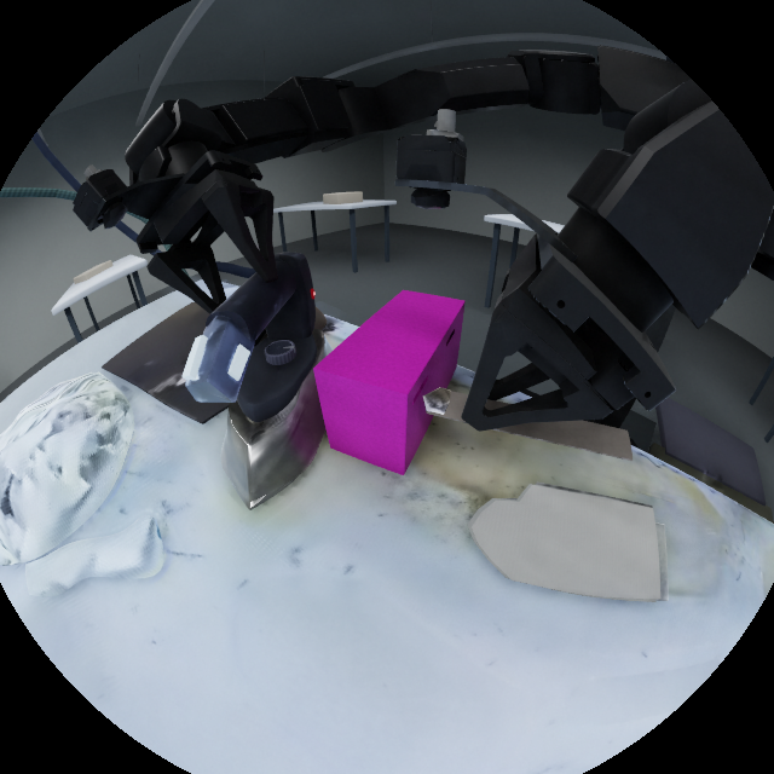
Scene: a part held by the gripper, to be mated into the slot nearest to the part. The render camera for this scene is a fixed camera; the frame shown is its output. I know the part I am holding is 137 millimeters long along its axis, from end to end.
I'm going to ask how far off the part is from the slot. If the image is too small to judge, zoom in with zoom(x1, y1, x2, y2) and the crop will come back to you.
zoom(350, 330, 540, 520)
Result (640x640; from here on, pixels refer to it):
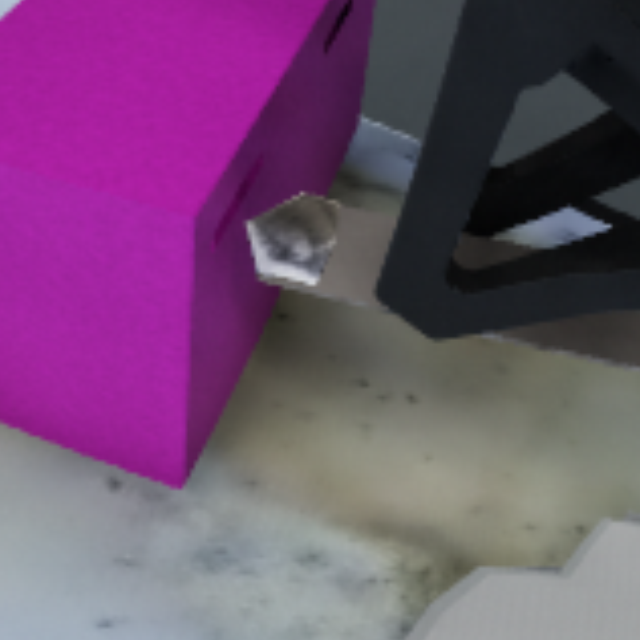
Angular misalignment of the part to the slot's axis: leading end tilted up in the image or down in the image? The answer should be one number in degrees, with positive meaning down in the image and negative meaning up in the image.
2.4
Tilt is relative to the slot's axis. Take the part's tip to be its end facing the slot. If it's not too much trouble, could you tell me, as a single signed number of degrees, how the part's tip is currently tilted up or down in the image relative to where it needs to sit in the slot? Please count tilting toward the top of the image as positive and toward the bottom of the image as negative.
-2.4°
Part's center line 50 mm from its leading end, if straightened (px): [503, 298]
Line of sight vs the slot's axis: 76.7°
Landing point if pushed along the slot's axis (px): [236, 223]
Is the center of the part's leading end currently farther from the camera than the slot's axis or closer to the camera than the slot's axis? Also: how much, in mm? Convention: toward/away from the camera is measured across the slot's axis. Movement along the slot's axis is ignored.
Can't tell exactly from this view: somewhere between 3.0 mm closer and 11.0 mm farther. A closer look or another angle would help.
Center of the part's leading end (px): [245, 226]
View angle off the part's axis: 74.9°
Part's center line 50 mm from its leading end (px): [506, 287]
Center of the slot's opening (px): [238, 198]
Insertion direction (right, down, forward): [-0.91, -0.25, 0.34]
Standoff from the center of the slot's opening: 1.9 mm
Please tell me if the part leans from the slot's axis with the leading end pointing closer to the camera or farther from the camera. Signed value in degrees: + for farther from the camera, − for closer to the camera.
2.5
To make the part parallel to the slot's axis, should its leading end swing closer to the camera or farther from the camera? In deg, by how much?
Closer, 2.5°
